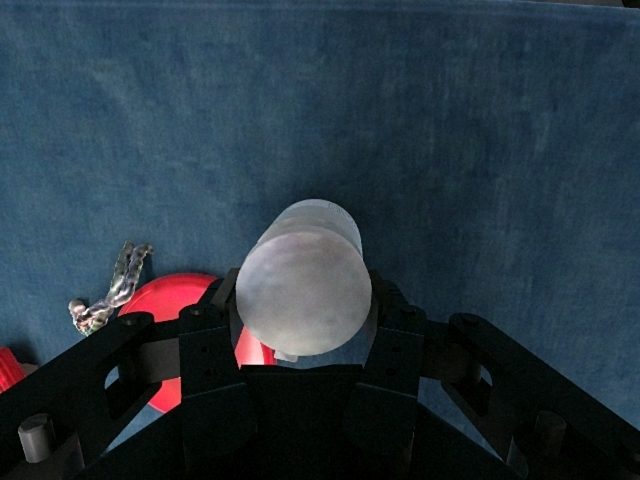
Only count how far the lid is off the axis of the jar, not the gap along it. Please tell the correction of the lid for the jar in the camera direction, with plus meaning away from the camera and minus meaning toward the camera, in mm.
-4 mm
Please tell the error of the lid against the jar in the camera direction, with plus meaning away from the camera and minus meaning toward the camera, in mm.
+4 mm
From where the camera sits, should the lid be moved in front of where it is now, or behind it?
in front
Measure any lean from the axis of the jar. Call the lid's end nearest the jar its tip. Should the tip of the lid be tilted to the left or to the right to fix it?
The tip should be tilted to the right.
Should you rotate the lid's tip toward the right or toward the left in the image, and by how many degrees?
Toward the right, 6.3°
